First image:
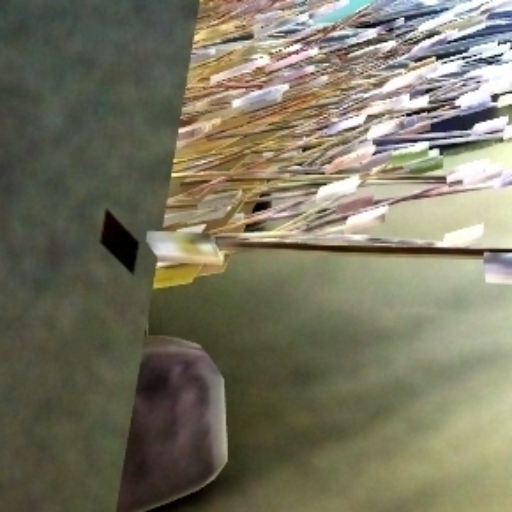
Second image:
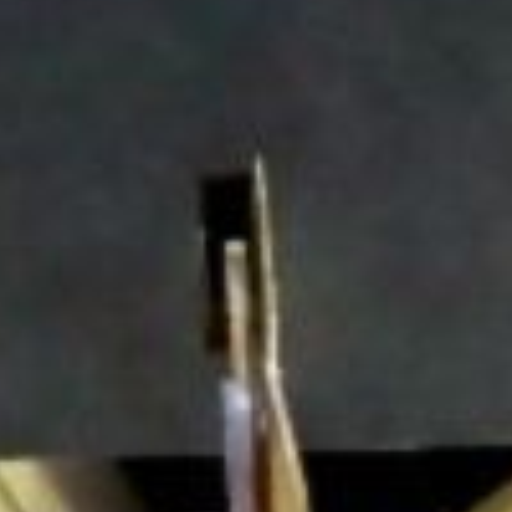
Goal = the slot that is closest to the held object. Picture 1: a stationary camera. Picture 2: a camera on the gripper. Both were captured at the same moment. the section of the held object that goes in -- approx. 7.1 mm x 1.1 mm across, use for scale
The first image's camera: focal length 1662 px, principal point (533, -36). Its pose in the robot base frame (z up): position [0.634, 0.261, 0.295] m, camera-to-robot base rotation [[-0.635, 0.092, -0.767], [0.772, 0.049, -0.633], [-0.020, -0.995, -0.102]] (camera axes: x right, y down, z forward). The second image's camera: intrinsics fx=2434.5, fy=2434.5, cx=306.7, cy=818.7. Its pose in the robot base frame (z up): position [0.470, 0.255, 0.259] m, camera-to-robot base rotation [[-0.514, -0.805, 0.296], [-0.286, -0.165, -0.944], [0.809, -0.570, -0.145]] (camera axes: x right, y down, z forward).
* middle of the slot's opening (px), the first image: (120, 242)
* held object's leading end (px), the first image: (153, 246)
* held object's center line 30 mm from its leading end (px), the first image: (460, 258)
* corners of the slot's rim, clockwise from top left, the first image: (107, 210), (138, 242), (132, 273), (101, 242)
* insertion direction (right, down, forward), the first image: [-0.99, 0.01, 0.12]
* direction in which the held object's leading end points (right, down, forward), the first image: [-1.00, -0.03, 0.05]
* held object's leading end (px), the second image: (238, 303)
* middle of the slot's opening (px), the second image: (231, 264)
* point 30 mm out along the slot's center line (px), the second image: (236, 315)
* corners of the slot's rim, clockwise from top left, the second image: (200, 182), (256, 180), (261, 345), (206, 347)
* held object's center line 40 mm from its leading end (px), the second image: (251, 474)
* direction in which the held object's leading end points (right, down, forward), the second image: [-0.04, -0.37, 0.93]
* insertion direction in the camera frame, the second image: [-0.04, -0.29, 0.96]
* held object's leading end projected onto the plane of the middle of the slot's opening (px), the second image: (237, 299)
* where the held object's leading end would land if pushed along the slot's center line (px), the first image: (127, 246)

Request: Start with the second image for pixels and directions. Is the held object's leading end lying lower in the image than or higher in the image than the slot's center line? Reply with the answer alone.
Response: lower

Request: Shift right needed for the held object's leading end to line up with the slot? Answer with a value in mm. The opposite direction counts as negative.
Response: -0.3

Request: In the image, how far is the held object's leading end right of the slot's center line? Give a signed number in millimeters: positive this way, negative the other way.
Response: 0.3

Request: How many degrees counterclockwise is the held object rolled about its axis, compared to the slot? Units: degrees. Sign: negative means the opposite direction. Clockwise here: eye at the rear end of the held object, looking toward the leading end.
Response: 2

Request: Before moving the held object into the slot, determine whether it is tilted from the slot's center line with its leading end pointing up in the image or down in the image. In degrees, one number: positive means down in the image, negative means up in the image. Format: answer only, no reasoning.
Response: -5

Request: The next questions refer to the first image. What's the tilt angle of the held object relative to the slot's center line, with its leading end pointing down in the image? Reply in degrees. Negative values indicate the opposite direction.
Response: -1

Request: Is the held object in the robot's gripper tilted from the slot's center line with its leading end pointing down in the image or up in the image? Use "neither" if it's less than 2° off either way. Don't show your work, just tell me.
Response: neither
